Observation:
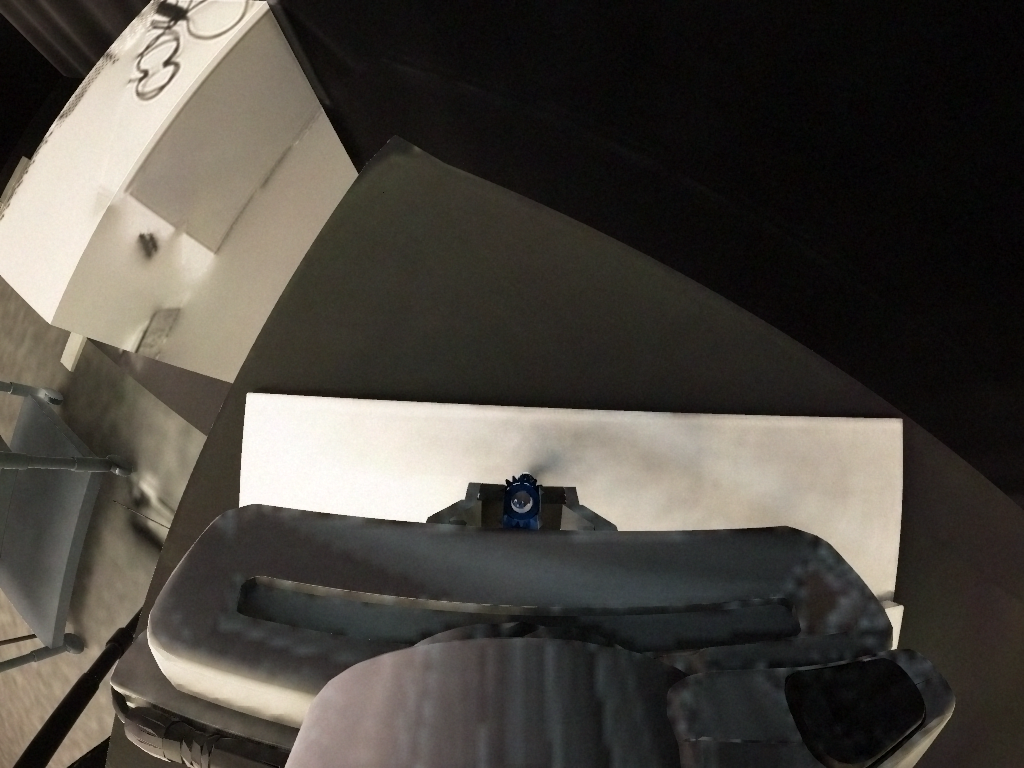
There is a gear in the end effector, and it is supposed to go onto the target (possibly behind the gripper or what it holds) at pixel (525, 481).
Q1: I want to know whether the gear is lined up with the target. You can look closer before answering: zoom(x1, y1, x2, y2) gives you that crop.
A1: zoom(470, 440, 570, 540)
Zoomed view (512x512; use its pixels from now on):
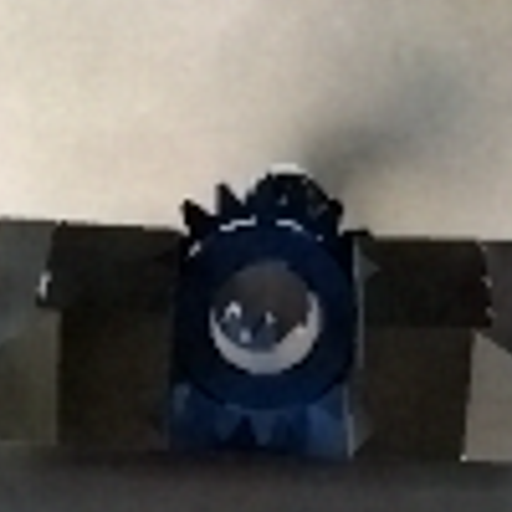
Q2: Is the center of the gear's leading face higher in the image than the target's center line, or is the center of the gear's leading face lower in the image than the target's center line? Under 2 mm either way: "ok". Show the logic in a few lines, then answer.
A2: Leading end at [261, 303], target at [285, 214]
Gap along the axis ≈ 2.3 mm
Pushed straight on, it lands at [261, 301]
Its miss has a component of 87.1 px toward the bottom of the picture
Scale that way ≈ 11.56 px/mm
Offset = 87.1 / 11.56 = 7.5 mm
So: lower
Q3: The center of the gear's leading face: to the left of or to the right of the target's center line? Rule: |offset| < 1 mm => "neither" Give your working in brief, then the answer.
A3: Leading end at [261, 303], target at [285, 214]
Gap along the axis ≈ 2.3 mm
Pushed straight on, it lands at [261, 301]
Its miss has a component of 24.7 px to the left
Scale that way ≈ 11.67 px/mm
Offset = 24.7 / 11.67 = 2.1 mm
So: left
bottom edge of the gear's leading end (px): [261, 430]
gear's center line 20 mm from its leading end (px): [264, 318]
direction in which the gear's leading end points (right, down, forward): [0.00, 0.17, 0.98]
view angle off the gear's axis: 3°
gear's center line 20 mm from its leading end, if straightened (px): [262, 324]
